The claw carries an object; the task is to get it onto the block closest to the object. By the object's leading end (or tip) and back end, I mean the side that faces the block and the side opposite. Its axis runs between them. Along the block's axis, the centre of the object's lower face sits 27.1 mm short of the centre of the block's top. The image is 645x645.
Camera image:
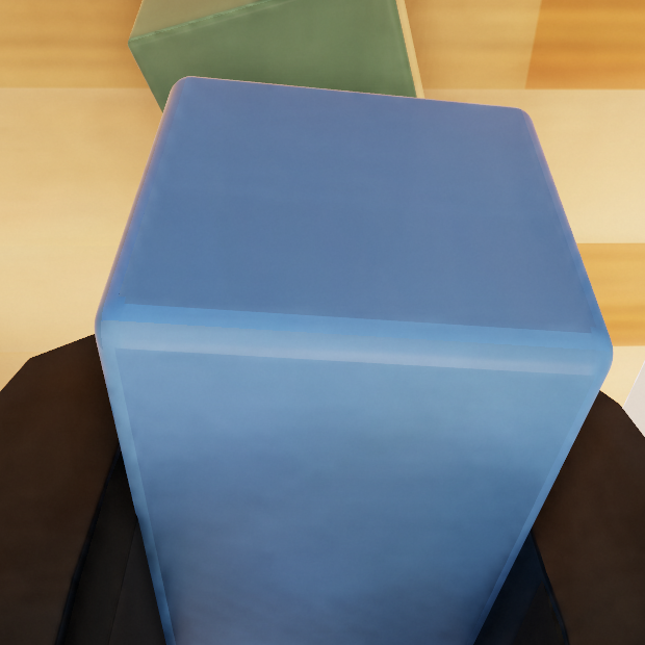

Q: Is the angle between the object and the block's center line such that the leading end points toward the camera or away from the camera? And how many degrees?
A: 4° away
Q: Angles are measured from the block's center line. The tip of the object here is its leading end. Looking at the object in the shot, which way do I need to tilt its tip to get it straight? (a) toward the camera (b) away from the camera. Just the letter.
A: a
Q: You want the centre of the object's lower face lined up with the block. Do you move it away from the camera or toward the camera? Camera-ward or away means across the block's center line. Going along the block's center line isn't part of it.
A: Away
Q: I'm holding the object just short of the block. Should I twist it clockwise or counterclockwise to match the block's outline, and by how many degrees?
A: Counterclockwise, 21 degrees.
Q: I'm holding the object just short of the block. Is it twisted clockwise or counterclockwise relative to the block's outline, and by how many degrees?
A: Clockwise, 21 degrees.
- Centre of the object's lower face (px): [331, 360]
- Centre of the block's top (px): [333, 227]
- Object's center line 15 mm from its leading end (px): [330, 470]
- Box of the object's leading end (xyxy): [172, 66, 533, 522]
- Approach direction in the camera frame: [-0.03, -0.78, 0.63]
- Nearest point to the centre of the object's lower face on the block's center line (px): [332, 380]
